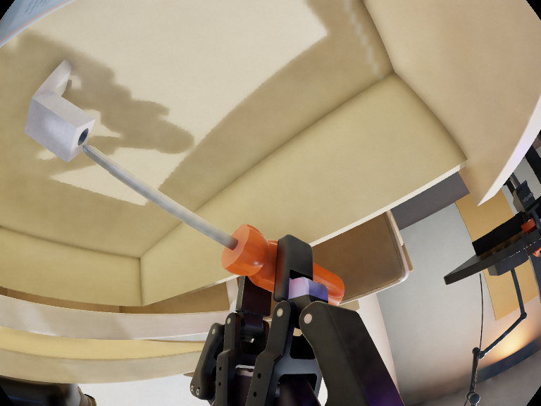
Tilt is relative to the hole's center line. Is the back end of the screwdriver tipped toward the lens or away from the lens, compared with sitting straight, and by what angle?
Toward the lens, 4°

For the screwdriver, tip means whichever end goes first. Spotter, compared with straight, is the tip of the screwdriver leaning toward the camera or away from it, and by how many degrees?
Away from the camera, 4°

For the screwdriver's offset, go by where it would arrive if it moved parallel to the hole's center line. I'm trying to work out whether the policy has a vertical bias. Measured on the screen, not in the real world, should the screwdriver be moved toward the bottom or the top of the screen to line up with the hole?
Top

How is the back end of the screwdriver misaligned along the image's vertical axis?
Tilted down
